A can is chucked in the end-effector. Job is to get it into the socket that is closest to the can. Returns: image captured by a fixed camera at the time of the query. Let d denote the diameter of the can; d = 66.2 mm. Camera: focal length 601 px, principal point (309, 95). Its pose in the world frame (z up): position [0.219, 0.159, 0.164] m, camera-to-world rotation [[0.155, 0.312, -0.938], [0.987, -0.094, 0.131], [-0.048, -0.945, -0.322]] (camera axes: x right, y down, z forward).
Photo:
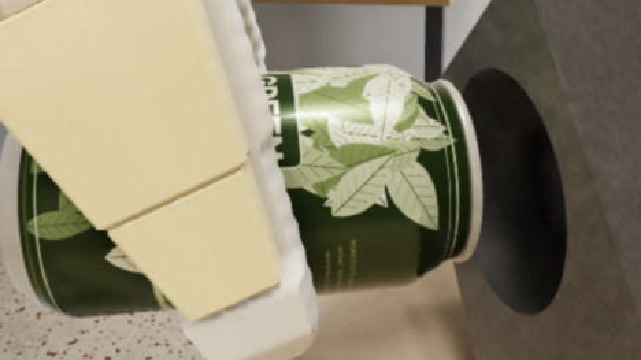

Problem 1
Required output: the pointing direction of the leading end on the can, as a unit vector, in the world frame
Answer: [0.06, 1.00, -0.01]
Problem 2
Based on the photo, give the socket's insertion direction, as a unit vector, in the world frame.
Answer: [0.00, 1.00, 0.00]
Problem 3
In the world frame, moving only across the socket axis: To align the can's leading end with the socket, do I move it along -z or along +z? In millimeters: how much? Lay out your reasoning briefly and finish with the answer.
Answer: Move down in the image ≈ 7.2 mm, along [0.48, 0.00, -0.88]
Move farther from the camera ≈ -10.8 mm, along [-0.88, 0.00, -0.48]
z: 7.2 × -0.88 + -10.8 × -0.48 = -1.2 mm
Final answer: -z, 1.2 mm
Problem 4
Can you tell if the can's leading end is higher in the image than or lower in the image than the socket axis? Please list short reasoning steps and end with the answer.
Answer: Leading end at (450, 169), socket at (498, 188)
Gap along the axis ≈ 9.5 mm
Pushed straight in, it lands at (480, 165)
Its miss has a component of 24.7 px up in the image
Scale that way ≈ 3.43 px/mm
Offset = 24.7 / 3.43 = 7.2 mm
Final answer: Higher
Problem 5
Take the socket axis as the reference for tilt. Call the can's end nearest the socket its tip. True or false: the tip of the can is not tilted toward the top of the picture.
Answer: True
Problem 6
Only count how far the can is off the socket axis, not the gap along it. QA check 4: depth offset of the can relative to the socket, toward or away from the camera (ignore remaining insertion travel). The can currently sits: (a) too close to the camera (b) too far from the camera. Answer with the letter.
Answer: b
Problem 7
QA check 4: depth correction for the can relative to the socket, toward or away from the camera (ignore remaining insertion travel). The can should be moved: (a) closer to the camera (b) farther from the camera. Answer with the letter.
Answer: a
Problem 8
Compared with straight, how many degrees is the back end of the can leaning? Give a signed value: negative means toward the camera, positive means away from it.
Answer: +3°
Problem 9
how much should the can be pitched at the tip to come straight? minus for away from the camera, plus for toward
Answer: -3°
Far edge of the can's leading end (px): (427, 173)
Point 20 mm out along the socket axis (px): (431, 196)
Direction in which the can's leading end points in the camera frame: [0.99, -0.06, 0.08]
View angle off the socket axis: 66°
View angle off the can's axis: 73°
